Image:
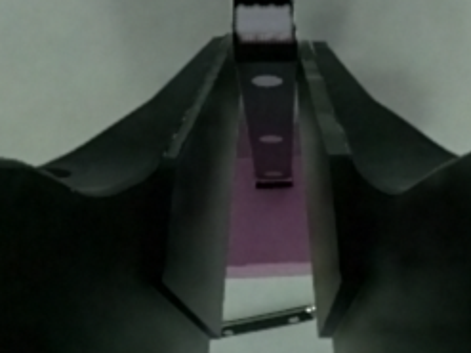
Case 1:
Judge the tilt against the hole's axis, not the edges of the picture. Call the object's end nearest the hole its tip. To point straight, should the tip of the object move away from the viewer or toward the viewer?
toward
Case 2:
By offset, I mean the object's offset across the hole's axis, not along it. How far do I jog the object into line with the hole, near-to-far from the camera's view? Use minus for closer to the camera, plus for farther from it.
-2 mm
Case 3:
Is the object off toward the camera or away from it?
away
